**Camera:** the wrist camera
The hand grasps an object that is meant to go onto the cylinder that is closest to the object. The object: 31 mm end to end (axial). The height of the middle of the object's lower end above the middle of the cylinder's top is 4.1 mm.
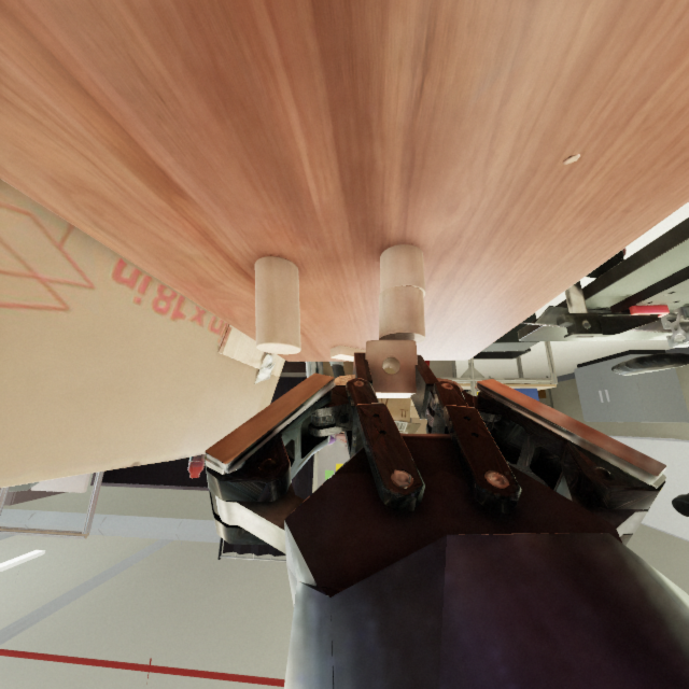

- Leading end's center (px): (389, 346)
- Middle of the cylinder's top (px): (401, 339)
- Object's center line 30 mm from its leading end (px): (390, 395)
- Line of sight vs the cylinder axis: 74 deg
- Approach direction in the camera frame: [0.02, -0.96, 0.27]
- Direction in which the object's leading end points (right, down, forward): [0.03, -0.96, 0.28]
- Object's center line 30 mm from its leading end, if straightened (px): (390, 395)
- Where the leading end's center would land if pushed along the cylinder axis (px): (389, 340)
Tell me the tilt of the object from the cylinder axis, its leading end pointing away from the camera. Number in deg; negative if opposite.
+1
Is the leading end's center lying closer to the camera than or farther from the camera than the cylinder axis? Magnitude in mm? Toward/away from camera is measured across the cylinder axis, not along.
Hard to tell from this view: probably between 2.0 mm closer and 9.0 mm farther. A closer look or another angle would help.
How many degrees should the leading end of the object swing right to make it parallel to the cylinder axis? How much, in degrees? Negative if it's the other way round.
0
